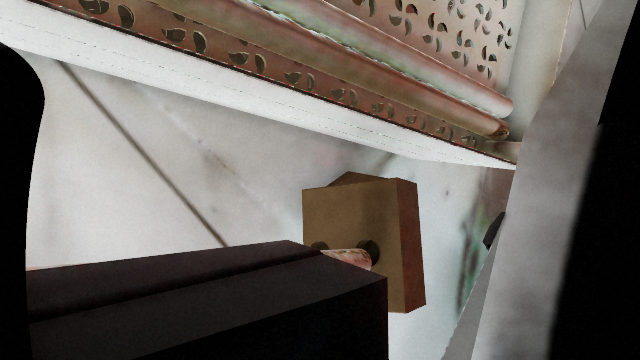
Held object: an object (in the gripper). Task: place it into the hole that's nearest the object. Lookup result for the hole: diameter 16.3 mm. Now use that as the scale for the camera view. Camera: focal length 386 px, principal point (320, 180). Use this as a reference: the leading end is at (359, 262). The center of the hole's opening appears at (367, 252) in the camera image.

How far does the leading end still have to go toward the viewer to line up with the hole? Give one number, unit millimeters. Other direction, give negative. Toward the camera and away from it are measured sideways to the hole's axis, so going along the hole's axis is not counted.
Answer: -1.7

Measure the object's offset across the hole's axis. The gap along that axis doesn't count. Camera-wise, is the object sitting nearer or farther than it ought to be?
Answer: nearer

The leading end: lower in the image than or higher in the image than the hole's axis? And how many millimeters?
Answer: lower, 4.8 mm

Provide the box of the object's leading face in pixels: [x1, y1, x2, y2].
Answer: [347, 248, 371, 276]

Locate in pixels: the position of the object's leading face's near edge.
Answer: (371, 261)

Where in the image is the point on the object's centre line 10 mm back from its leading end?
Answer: (350, 263)

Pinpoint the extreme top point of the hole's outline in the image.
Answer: (365, 238)

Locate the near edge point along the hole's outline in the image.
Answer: (379, 251)

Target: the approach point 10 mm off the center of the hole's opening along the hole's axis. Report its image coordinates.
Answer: (358, 253)

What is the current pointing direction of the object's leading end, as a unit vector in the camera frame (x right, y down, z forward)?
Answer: [0.54, 0.12, 0.83]

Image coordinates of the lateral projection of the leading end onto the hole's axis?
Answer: (355, 253)

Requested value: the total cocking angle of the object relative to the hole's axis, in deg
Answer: 1°
